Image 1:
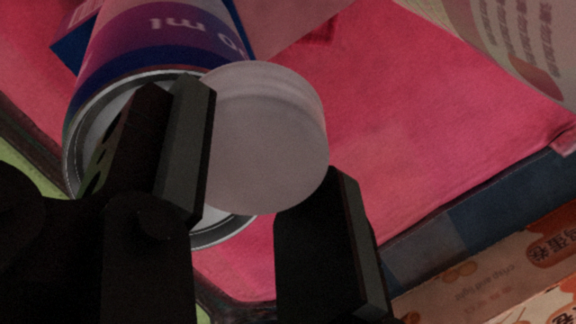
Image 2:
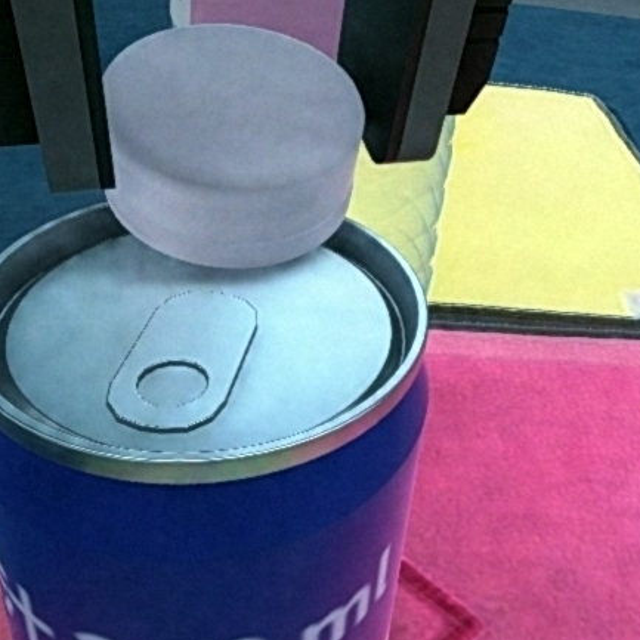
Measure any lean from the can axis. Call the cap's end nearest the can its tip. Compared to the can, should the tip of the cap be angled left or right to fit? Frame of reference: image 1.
Left.
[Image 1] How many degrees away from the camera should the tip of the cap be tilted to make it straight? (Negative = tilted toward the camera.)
10°
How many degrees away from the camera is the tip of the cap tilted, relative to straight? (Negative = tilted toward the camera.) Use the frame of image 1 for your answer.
-10°
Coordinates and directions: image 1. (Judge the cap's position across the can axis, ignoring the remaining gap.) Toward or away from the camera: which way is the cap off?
Toward the camera
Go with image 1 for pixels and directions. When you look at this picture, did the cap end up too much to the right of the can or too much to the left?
right
